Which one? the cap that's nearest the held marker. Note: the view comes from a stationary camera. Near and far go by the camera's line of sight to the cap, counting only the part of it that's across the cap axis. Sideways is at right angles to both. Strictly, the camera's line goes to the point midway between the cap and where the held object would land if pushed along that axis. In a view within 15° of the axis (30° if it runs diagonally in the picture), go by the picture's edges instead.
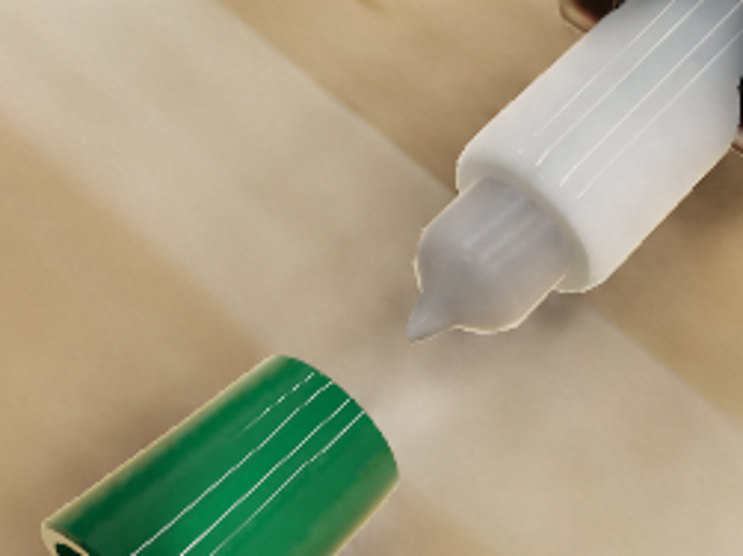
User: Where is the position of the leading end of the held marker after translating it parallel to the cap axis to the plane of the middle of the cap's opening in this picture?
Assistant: (329,411)

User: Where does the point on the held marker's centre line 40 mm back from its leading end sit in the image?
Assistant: (683,68)

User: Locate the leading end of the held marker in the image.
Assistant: (408,339)

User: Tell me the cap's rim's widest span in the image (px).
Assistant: 166 px

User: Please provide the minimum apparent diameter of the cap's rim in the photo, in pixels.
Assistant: 56 px

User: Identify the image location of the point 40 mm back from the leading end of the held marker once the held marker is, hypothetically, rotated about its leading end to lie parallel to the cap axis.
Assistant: (672,97)

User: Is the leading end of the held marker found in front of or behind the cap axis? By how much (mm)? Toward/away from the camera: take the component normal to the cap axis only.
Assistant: in front, 1 mm

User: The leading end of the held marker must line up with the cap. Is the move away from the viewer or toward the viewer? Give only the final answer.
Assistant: away

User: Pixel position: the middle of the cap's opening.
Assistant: (332,423)

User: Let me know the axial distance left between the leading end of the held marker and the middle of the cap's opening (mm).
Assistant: 10 mm

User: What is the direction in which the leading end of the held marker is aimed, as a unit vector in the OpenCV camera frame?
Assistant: [-0.61, 0.68, -0.41]

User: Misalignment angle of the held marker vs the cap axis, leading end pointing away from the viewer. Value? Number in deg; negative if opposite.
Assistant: 6

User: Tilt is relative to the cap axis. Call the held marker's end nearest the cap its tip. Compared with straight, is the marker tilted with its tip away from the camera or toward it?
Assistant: It's tilted with its tip away from the camera.

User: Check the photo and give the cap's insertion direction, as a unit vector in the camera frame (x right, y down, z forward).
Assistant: [-0.59, 0.63, -0.51]

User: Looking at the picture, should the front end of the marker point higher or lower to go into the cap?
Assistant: higher

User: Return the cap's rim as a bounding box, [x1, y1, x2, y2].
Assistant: [272, 360, 394, 483]

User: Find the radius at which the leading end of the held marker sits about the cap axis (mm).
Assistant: 2 mm
